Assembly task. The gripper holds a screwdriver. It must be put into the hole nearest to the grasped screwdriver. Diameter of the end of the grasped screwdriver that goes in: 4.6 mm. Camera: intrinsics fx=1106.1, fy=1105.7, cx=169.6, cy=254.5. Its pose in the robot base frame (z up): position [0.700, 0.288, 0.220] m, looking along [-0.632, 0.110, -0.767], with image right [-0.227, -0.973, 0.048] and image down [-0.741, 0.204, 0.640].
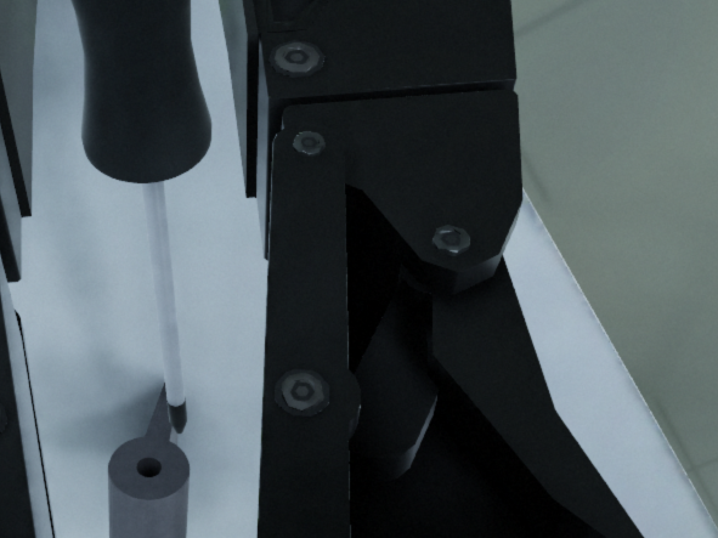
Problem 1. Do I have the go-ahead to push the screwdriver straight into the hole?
No. Tilt the screwdriver's back end 5° right and 9° farther from the camera, pivoting on its leading end. Move the screwdriver 7.6 mm left and 1.8 mm farther from the camera. Then slide it straight in.

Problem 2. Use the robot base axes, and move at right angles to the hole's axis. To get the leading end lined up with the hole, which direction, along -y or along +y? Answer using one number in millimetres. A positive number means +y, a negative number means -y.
7.2

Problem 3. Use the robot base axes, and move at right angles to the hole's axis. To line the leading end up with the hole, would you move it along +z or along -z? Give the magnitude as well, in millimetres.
-z, 2.3 mm

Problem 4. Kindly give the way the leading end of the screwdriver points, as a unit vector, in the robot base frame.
[-0.98, 0.15, -0.16]

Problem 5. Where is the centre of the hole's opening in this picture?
[148, 467]

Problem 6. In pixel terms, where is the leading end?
[179, 431]

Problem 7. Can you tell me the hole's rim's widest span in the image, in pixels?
25 px

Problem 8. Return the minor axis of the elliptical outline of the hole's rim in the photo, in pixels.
20 px

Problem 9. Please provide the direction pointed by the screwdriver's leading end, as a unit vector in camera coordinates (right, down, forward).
[0.06, 0.65, 0.75]

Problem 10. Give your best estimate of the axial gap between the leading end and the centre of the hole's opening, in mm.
16.5 mm

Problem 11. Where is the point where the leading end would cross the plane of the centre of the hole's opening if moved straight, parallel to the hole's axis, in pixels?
[177, 473]

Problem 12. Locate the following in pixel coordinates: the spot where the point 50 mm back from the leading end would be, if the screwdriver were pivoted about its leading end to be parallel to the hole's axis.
[186, 282]
